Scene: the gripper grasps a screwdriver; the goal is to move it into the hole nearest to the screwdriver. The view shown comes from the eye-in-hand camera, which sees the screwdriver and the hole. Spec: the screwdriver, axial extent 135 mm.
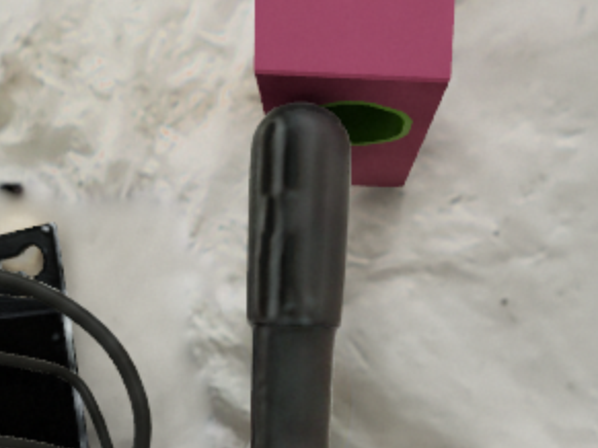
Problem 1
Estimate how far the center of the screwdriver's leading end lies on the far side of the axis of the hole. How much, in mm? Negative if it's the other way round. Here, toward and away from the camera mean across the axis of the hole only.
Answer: -12.8
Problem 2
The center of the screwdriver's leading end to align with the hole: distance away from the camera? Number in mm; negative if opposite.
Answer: 12.8
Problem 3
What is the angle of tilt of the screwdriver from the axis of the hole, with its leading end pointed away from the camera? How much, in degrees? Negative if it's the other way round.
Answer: -2
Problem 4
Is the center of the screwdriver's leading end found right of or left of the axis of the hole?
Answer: left
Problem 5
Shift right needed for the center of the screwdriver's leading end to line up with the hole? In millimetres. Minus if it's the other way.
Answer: 10.5
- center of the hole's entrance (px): [353, 125]
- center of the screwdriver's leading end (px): [302, 109]
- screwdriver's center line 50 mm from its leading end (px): [296, 365]
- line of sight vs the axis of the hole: 71°
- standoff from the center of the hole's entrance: 2.1 mm
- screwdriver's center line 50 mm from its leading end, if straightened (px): [295, 365]
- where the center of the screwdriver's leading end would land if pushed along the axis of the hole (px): [303, 98]
